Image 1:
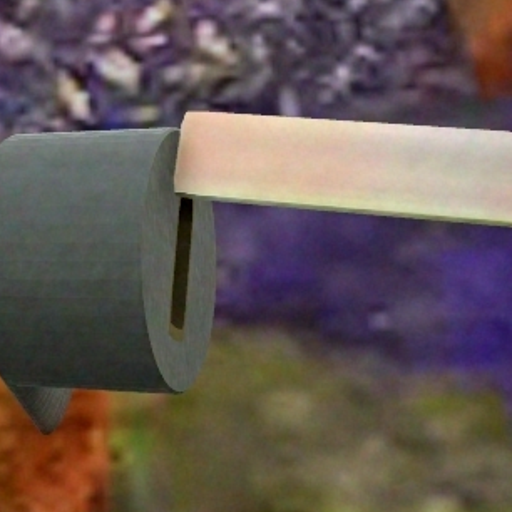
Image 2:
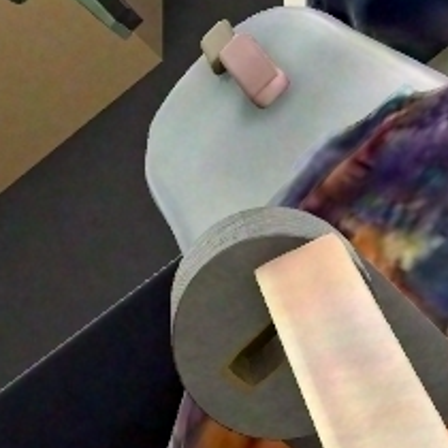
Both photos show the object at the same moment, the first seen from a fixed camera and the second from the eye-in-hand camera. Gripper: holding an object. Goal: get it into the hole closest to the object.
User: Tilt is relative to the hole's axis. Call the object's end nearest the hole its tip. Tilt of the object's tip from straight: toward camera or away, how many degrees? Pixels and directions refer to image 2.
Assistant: Toward, 10.3°
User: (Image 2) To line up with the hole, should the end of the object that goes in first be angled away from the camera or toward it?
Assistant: away
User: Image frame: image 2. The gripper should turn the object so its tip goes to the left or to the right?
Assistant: So the tip goes to the right.
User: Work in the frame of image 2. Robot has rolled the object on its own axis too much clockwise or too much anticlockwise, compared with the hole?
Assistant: clockwise
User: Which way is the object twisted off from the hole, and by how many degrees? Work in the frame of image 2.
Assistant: Clockwise, 19.8°
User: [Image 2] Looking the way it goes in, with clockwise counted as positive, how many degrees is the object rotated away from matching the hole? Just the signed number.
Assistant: +19.8
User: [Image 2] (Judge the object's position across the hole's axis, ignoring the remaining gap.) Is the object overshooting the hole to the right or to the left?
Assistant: right
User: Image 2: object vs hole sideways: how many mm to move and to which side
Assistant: 9.7 mm, left
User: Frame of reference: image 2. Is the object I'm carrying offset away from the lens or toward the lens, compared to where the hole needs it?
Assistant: It's offset toward the lens.
